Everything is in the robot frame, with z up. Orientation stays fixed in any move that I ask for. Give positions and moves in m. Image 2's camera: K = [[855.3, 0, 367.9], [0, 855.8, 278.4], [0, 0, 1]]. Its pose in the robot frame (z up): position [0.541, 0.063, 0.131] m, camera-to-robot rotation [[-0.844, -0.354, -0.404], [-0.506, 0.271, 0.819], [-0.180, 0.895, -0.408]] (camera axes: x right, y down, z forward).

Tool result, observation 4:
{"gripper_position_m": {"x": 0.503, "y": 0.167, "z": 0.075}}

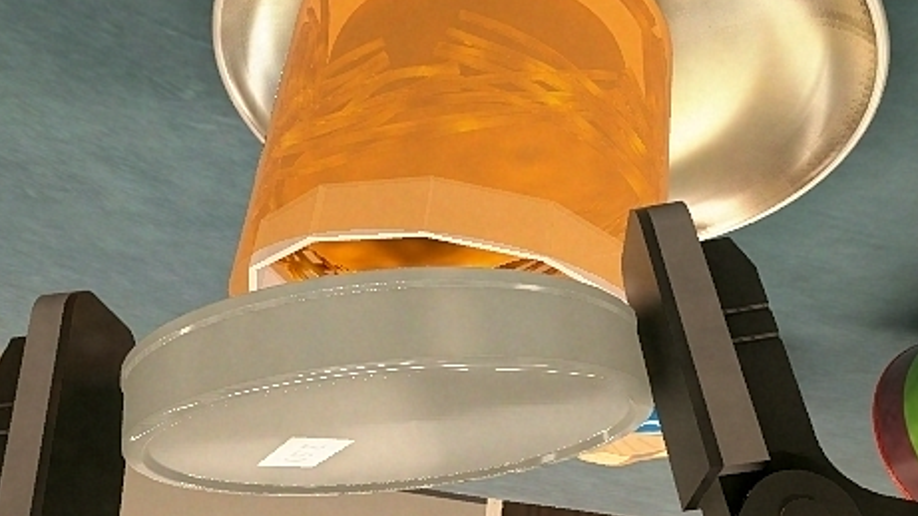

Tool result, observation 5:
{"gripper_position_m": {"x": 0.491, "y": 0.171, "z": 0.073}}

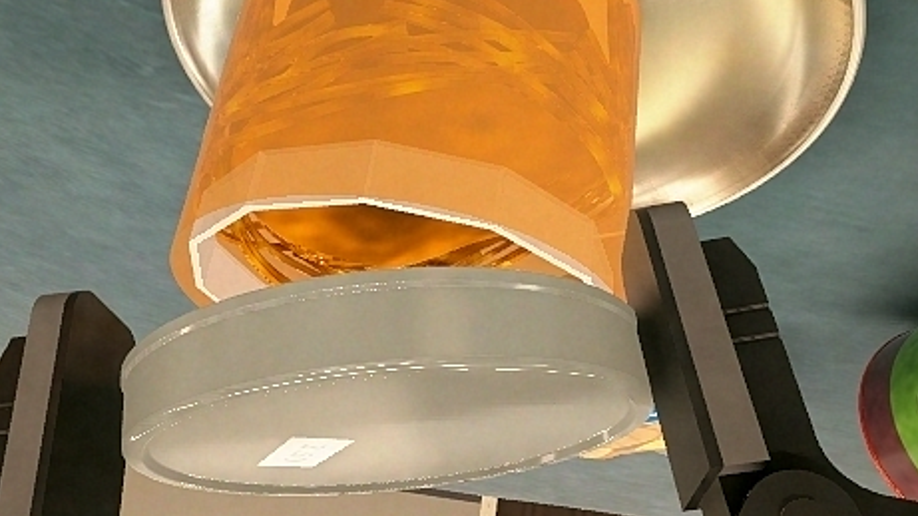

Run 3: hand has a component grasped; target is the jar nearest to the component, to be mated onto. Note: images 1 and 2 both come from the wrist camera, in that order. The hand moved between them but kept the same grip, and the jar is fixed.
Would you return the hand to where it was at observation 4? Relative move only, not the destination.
{"x": 0.012, "y": -0.004, "z": 0.002}

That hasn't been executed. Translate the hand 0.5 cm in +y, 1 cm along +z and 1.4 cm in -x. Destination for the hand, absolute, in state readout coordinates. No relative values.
{"x": 0.477, "y": 0.176, "z": 0.083}

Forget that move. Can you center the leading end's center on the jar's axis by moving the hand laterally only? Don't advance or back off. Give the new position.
{"x": 0.487, "y": 0.178, "z": 0.073}
